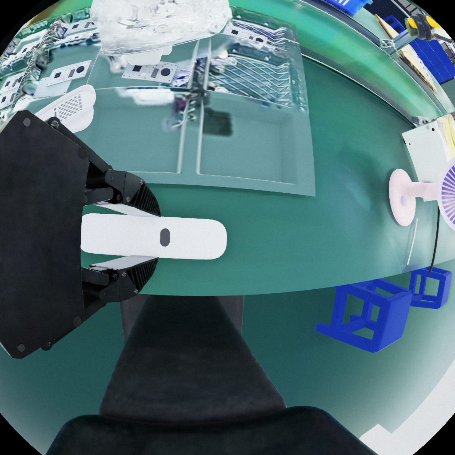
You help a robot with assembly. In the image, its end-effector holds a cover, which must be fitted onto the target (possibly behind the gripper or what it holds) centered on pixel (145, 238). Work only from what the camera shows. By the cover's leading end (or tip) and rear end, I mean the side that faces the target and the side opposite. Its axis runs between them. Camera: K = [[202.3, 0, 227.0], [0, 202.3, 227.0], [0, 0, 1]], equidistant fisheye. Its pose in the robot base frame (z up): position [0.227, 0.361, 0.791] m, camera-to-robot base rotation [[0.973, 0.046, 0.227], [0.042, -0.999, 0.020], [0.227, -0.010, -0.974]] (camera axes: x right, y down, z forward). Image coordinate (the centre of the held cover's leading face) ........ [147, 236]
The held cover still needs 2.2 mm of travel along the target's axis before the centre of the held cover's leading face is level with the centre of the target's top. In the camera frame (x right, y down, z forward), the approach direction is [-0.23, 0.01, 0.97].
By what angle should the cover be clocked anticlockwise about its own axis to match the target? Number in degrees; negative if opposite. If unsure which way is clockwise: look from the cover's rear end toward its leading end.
0
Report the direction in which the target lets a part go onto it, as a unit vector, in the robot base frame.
[0.00, 0.00, -1.00]
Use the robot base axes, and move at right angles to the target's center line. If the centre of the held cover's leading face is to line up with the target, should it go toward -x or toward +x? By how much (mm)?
2.1 mm -x
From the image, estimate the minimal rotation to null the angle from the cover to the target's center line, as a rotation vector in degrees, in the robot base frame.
[1, 1, 0]
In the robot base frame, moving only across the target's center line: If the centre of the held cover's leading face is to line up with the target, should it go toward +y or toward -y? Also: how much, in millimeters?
1.9 mm -y
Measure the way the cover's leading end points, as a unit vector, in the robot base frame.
[0.02, -0.02, -1.00]
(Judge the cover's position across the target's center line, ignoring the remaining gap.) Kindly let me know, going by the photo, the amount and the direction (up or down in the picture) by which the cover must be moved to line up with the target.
Down, 1.8 mm
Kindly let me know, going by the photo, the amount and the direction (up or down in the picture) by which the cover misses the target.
Up, 1.8 mm
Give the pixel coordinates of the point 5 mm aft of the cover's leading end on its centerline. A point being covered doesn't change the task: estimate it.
[146, 236]
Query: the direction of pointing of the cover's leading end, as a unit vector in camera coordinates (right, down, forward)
[-0.21, 0.03, 0.98]
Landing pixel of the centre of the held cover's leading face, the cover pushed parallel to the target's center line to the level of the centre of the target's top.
[147, 236]
